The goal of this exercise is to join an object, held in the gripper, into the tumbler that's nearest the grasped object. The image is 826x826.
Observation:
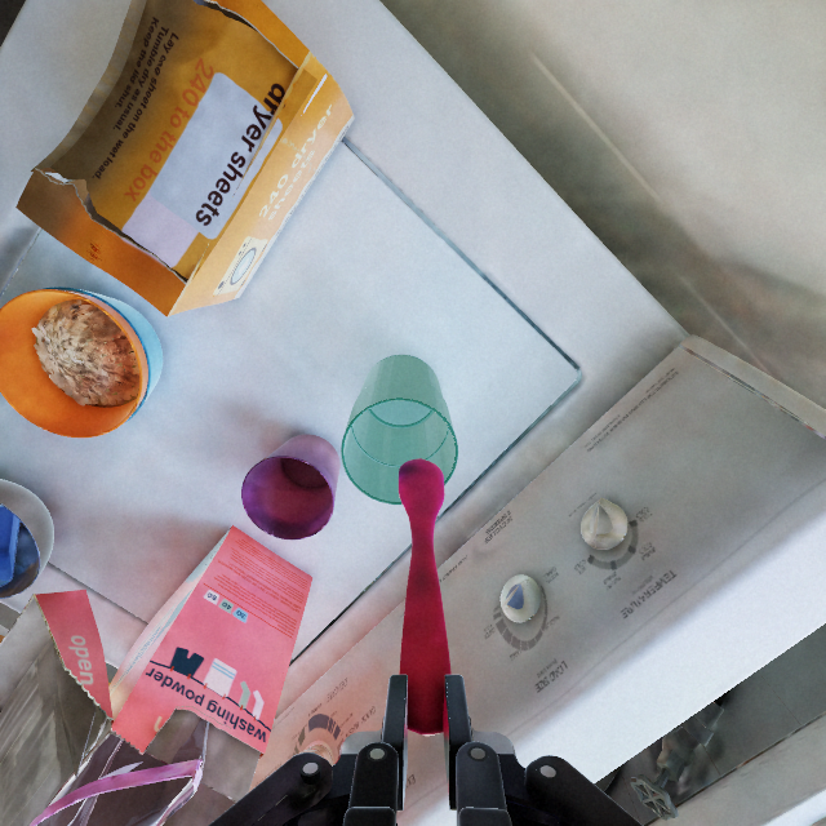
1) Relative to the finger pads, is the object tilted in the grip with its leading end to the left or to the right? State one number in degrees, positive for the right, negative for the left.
-2
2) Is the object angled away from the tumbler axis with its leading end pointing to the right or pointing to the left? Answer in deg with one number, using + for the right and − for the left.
1
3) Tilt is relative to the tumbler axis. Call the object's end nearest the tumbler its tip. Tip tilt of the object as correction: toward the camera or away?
As correction, the tip should be tilted 8° away from the camera.
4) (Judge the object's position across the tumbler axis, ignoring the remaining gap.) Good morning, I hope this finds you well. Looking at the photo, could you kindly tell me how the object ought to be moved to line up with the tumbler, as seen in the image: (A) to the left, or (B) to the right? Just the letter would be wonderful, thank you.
A
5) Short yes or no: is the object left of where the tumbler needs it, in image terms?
No
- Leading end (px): (420, 460)
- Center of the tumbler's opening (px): (399, 453)
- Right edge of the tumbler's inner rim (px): (455, 452)
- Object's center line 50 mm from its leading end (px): (422, 511)
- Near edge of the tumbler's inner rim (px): (398, 400)
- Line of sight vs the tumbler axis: 25°
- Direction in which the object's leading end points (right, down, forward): [0.00, -0.48, 0.88]
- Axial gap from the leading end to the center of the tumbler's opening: 11 mm
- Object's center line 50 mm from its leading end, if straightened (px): (423, 499)
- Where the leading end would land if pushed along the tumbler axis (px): (420, 453)
